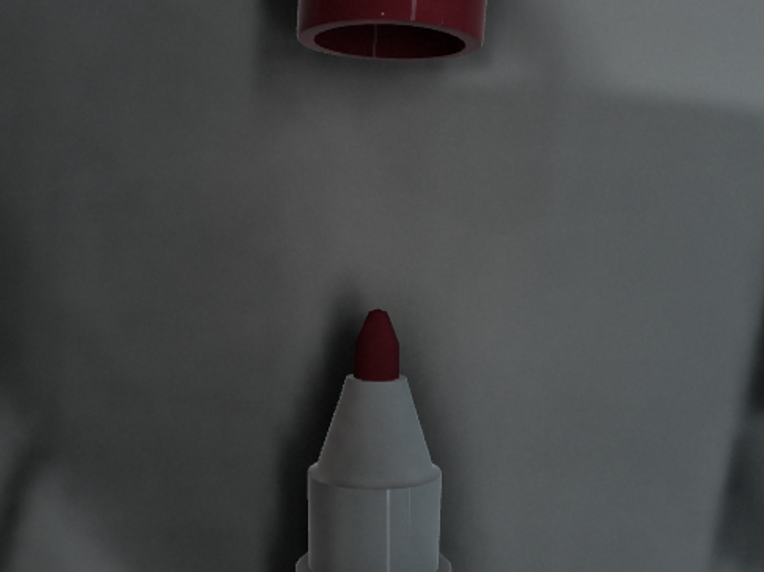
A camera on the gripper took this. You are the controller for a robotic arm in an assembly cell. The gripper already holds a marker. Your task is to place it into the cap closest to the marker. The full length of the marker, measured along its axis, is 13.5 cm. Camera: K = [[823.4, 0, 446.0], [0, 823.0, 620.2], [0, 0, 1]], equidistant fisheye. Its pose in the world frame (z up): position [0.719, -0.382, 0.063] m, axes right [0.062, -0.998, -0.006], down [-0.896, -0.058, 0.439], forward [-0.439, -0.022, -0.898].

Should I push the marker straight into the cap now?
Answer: Yes. It's lined up and straight, so push it straight in.
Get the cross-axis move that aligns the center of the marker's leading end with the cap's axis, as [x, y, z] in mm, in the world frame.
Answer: [0.0, 0.2, 1.8]
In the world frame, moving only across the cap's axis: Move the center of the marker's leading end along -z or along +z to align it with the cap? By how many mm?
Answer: 2 mm +z
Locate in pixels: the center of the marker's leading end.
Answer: (378, 308)
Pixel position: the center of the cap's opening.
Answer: (389, 42)
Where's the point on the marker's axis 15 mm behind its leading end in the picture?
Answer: (374, 475)
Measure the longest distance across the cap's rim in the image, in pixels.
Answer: 151
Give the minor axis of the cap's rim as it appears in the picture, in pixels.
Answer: 34
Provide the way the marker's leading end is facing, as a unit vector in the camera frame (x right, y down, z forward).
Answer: [0.04, -0.90, -0.44]
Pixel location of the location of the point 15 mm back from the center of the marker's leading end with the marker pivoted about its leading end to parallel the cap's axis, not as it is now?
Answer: (371, 475)
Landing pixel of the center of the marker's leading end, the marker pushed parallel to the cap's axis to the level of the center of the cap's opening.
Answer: (393, 47)
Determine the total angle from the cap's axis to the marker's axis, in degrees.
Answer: 1.1
